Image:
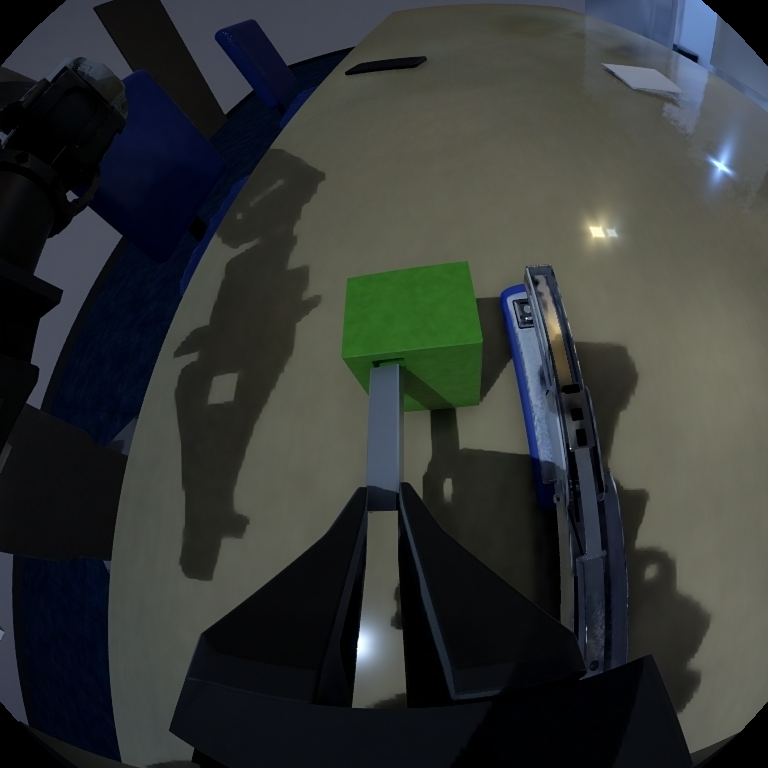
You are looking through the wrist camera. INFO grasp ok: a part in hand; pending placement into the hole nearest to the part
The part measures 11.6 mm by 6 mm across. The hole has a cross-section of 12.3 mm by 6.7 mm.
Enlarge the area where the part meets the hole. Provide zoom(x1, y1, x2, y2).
zoom(320, 330, 460, 470)
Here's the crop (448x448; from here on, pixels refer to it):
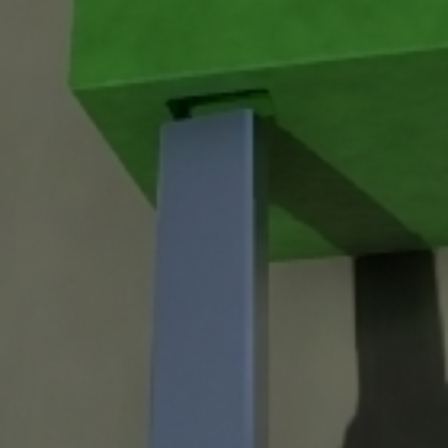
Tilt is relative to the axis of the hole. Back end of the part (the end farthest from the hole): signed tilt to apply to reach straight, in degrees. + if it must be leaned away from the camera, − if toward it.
3.4°
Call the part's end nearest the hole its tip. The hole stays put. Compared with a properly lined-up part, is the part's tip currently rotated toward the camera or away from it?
The tip is rotated 3.4° away from the camera.
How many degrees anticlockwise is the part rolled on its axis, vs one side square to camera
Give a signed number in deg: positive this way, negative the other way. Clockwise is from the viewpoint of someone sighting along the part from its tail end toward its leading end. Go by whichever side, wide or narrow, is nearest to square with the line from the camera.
21.3
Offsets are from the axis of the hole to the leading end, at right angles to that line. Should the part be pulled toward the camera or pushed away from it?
pulled
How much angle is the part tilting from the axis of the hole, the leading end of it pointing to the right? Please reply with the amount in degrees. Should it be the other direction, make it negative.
1.0
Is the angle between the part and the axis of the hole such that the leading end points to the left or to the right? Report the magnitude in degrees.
1.0 degrees right
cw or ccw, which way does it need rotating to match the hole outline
cw
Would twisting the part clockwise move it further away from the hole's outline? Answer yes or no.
No
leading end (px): (213, 128)
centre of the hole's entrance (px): (221, 107)
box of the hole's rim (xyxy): [163, 87, 278, 125]
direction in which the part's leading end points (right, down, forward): [0.02, -0.88, 0.47]
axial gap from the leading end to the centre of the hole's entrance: 1.2 mm
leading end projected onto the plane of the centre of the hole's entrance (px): (213, 119)
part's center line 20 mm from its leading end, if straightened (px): (213, 287)
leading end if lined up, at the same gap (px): (221, 116)
